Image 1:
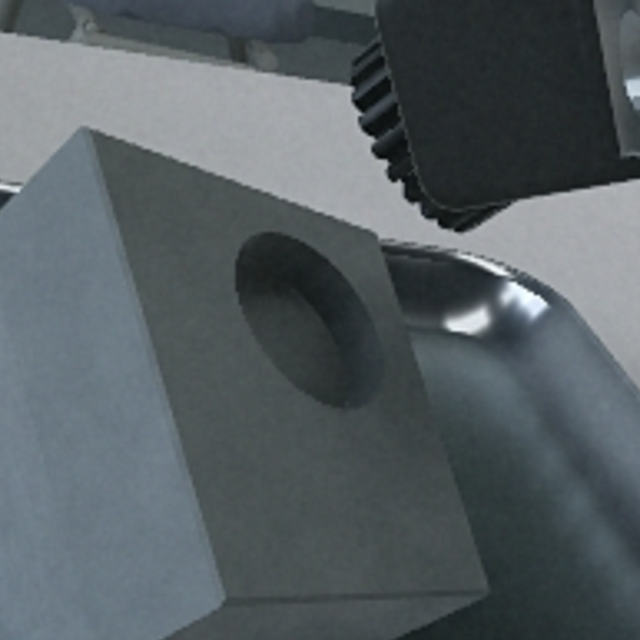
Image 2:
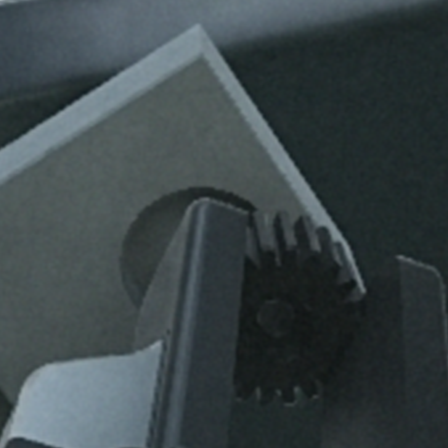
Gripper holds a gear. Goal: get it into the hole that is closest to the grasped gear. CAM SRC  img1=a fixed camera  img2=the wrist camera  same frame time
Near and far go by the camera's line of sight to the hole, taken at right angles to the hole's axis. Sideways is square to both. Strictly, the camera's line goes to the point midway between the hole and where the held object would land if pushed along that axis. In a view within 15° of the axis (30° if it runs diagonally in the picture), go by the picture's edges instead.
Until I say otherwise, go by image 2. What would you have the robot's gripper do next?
Swing the gear's tail end 2° toward the camera, pivoting on its leading end. Move the gear 9.1 mm left and 4.9 mm away from the camera. Then slide it straight in.
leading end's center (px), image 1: (415, 146)
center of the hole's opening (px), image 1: (314, 321)
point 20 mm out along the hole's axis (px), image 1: (430, 237)
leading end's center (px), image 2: (269, 285)
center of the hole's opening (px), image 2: (200, 263)
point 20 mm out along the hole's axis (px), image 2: (203, 321)
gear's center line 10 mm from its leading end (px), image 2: (277, 322)
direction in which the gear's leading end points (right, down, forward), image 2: [-0.08, -0.30, 0.95]
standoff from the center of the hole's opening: 22.0 mm
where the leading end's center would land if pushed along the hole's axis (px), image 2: (258, 225)
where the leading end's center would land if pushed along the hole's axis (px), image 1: (290, 245)
